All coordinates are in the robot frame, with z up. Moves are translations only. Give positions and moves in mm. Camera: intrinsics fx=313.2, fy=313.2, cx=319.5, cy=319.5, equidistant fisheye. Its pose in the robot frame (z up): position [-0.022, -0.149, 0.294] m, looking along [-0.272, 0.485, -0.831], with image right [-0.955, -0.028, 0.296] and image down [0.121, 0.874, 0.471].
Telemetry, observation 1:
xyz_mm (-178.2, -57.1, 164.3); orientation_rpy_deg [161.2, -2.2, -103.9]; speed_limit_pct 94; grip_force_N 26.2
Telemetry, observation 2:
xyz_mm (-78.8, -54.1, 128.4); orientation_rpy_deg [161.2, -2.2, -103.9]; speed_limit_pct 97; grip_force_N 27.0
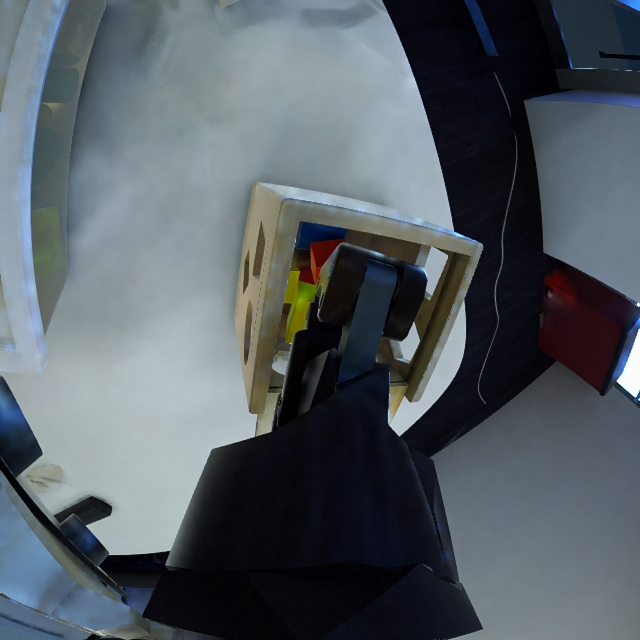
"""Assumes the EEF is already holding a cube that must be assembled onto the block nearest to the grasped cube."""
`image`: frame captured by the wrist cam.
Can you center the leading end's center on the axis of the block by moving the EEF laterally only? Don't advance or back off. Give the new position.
(-63.9, -50.8, 128.4)
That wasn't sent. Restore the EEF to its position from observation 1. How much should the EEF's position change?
(-99.4, -3.0, 35.9)
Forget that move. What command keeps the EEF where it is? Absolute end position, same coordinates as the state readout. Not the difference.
(-78.8, -54.1, 128.4)
